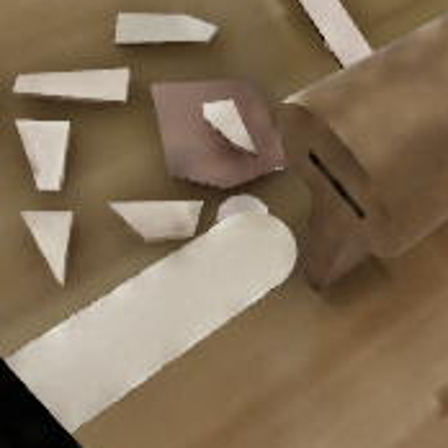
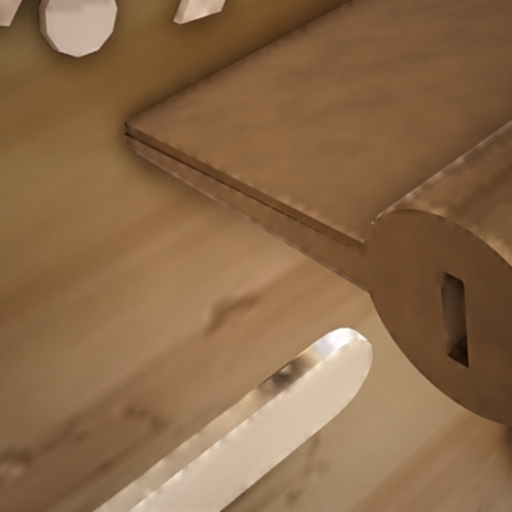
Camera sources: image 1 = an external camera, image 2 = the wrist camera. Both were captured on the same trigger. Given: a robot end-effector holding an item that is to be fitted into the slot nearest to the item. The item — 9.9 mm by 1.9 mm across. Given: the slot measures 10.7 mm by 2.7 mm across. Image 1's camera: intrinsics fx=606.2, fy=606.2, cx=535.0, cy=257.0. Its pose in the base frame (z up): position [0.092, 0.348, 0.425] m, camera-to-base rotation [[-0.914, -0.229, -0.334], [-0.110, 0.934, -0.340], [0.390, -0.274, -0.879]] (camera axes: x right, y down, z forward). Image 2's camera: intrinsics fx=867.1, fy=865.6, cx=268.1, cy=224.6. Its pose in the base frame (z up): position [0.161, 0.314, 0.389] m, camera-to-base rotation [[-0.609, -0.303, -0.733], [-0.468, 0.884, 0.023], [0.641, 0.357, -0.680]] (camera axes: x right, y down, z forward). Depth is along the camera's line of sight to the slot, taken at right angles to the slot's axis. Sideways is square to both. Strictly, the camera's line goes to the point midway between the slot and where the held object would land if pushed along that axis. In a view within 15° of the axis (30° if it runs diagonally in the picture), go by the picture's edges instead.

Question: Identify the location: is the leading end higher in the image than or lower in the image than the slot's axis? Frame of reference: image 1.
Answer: Lower
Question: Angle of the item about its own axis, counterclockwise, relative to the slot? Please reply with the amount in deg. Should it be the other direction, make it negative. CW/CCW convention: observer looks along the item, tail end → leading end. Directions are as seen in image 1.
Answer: -10
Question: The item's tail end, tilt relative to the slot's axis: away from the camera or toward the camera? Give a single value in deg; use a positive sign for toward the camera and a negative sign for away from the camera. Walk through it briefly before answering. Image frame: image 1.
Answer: If it were straight, the item would be seen about 78° from end-on
It's seen about 78° from end-on
Its tail end leans 78 - 78 = 0°
Final answer: 0
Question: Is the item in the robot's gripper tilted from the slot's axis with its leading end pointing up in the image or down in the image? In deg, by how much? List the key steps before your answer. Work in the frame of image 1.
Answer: Leading end at [287, 229]
20 mm back along its center line: [134, 331]
If it were straight, that would be at [133, 329]
The difference has a component of 2.1 px down in the image
At about 9.4 px/mm, that's 2.1 / 9.4 = 0.2 mm
Its tail end leans asin(0.2 / 20) = 1° that way, so its leading end points up in the image
Final answer: 1° up
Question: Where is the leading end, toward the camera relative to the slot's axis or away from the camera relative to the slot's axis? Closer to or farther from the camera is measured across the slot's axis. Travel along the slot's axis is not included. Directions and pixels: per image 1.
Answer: Away
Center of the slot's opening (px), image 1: [336, 185]
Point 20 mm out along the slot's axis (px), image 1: [189, 279]
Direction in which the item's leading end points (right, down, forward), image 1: [0.66, -0.59, 0.46]
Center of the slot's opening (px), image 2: [454, 320]
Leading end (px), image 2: [366, 348]
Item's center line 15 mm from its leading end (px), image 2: [236, 451]
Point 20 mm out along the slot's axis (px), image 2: [289, 457]
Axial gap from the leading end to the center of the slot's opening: 7.4 mm
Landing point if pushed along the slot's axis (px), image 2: [421, 304]
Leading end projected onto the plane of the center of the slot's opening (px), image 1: [335, 198]
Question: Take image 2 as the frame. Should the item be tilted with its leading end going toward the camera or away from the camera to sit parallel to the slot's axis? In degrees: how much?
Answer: 1° away
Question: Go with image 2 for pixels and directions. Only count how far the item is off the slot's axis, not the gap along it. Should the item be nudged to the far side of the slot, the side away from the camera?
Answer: No
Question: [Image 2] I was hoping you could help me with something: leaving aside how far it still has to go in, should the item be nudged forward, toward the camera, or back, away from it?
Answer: forward
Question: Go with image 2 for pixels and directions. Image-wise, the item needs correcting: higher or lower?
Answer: Lower
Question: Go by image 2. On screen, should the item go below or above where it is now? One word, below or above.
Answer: below
